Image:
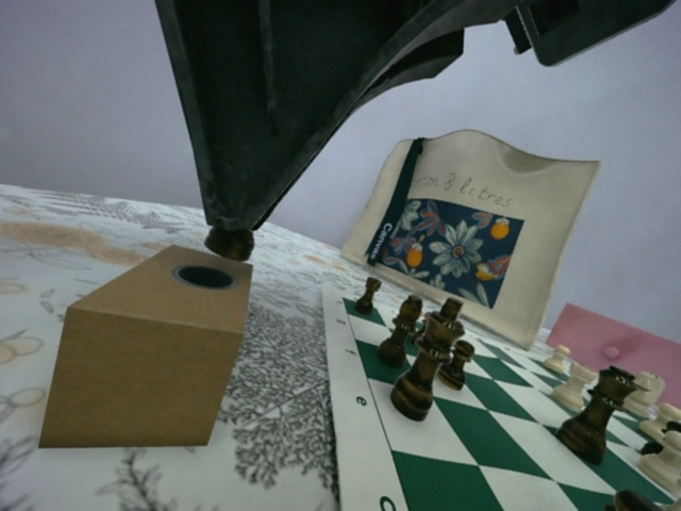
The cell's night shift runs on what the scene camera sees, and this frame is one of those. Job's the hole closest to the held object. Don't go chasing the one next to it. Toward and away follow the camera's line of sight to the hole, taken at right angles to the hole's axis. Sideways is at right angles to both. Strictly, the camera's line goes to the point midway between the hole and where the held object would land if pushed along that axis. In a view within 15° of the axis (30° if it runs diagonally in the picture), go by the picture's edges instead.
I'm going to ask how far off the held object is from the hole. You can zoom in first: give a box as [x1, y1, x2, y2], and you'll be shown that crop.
[150, 190, 280, 320]
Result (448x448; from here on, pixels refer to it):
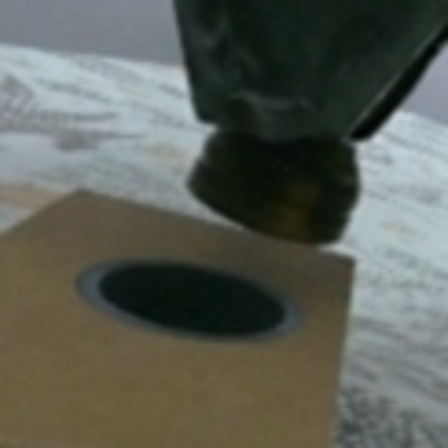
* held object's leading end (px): [265, 212]
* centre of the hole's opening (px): [196, 298]
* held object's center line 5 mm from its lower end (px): [285, 171]
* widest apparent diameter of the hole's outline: 191 px
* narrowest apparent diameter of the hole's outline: 62 px
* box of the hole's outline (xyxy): [97, 265, 286, 335]
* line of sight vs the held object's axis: 74°
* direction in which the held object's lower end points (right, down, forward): [-0.46, 0.88, 0.10]
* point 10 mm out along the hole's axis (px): [223, 210]
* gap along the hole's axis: 0.011 m
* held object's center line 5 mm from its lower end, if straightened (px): [279, 169]
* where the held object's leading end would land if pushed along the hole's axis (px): [238, 302]
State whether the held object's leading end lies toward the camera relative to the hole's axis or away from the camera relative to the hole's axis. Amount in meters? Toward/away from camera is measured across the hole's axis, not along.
away, 0.001 m
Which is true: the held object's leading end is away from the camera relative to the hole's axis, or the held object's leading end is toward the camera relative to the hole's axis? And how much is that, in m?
away, 0.001 m
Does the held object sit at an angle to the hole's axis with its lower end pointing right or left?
left
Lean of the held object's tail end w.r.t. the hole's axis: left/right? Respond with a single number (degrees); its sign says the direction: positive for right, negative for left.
7
